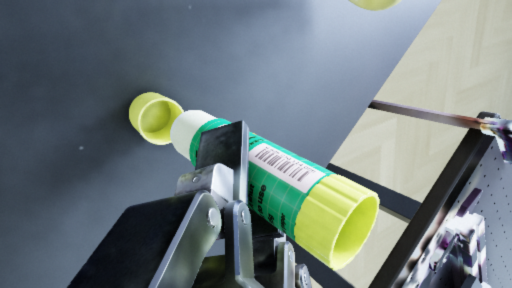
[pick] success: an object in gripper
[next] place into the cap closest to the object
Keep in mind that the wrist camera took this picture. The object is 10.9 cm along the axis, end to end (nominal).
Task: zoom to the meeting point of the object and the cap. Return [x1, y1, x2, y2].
[130, 30, 340, 240]
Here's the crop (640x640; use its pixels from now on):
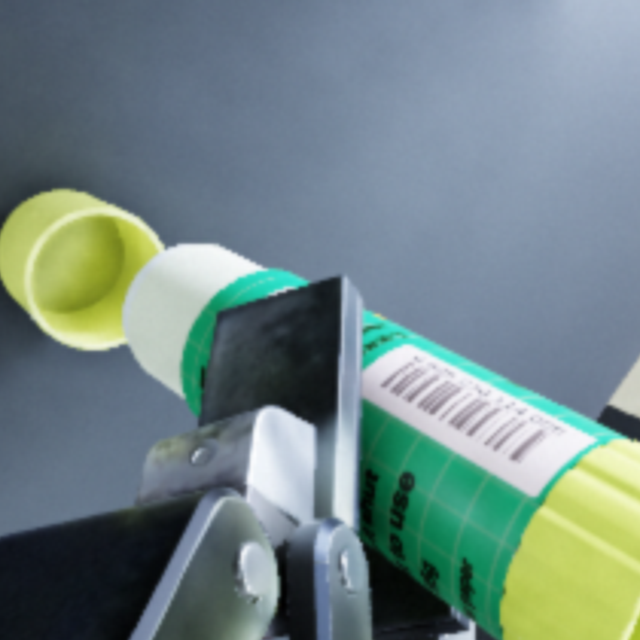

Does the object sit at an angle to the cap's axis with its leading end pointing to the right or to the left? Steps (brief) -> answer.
Leading end at (180, 306)
50 mm back along its center line: (351, 410)
If it were straight, that would be at (303, 385)
The difference has a component of 52.6 px to the right
At about 5.97 px/mm, that's 52.6 / 5.97 = 8.8 mm
Its rear end leans asin(8.8 / 50) = 10° that way, so its leading end points to the left
Final answer: left

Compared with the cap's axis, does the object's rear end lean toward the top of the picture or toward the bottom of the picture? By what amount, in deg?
7° down

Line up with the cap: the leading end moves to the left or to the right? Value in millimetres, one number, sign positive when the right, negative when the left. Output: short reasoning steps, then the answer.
Leading end at (180, 306), cap at (99, 280)
Gap along the axis ≈ 28.2 mm
Pushed straight in, it lands at (132, 275)
Its miss has a component of 33.3 px to the right
Scale that way ≈ 4.72 px/mm
Offset = 33.3 / 4.72 = 7.1 mm
Final answer: -7.1

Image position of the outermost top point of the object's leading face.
(180, 243)

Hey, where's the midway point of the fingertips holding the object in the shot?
(349, 369)

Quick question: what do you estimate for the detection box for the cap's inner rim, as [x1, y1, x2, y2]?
[31, 215, 162, 342]

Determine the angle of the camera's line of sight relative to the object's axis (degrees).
37

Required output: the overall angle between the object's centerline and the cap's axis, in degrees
12
